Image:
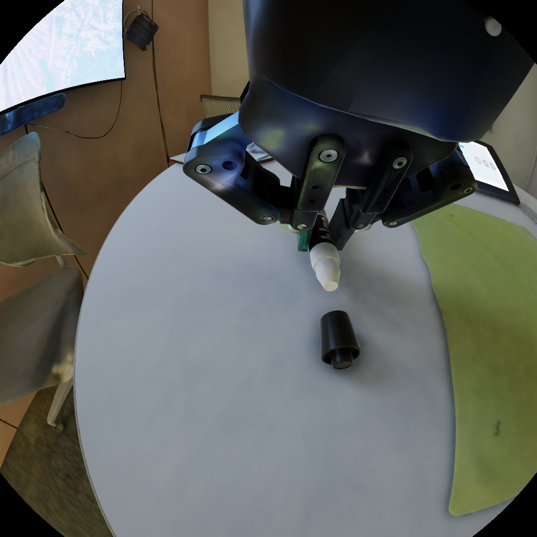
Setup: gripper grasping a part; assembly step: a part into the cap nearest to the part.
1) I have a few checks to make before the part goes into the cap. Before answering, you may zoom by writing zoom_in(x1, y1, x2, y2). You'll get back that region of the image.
zoom_in(290, 220, 410, 340)
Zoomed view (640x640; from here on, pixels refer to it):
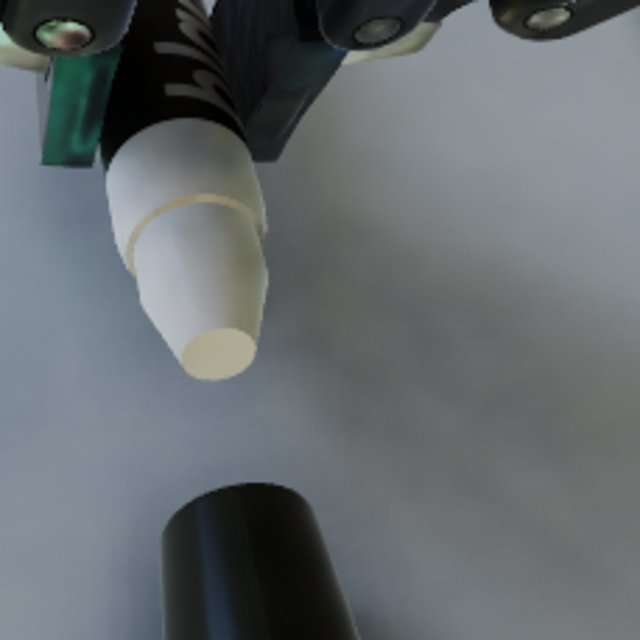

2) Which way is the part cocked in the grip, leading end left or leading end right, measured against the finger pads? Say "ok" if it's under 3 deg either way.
ok

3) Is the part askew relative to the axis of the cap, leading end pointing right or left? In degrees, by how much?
1 deg left

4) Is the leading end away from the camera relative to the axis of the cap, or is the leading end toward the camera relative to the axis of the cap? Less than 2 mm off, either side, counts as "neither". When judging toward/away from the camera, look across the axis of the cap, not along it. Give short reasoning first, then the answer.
Leading end at (218, 354), cap at (237, 531)
Gap along the axis ≈ 15.9 mm
Pushed straight in, it lands at (245, 473)
Its miss has a component of 54.1 px toward the camera
Scale that way ≈ 5.94 px/mm
Offset = 54.1 / 5.94 = 9.1 mm
Final answer: Toward

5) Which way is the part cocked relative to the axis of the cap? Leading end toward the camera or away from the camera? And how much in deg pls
2 deg away

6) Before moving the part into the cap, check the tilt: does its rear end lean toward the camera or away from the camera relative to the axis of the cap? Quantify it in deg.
2 deg toward

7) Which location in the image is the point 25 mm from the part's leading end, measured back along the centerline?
(184, 197)

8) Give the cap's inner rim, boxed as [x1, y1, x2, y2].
[166, 486, 307, 572]

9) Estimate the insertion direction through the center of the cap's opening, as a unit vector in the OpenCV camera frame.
[-0.02, 0.66, -0.75]

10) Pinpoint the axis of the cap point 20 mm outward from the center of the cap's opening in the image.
(207, 386)

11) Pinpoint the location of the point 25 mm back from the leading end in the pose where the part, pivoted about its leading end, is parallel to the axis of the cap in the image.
(181, 203)

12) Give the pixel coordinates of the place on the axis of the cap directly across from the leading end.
(213, 414)
